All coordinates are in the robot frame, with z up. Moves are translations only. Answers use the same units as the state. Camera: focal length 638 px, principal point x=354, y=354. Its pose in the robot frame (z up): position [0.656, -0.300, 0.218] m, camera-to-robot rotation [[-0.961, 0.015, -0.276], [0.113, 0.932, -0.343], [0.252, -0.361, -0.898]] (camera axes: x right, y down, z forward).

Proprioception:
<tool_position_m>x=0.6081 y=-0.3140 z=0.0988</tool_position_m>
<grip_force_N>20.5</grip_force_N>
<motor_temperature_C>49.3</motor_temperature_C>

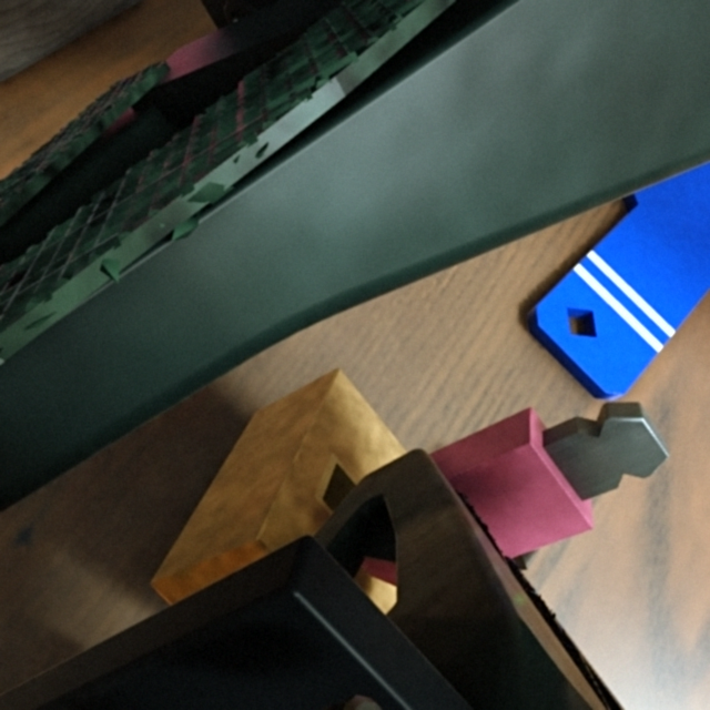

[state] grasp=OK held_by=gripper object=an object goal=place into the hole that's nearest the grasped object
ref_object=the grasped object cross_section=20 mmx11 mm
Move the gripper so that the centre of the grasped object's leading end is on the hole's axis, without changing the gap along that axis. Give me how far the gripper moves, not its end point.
x=-0.0063 y=-0.0088 z=-0.0067
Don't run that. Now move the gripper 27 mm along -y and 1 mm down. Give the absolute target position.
x=0.6081 y=-0.3410 z=0.0978
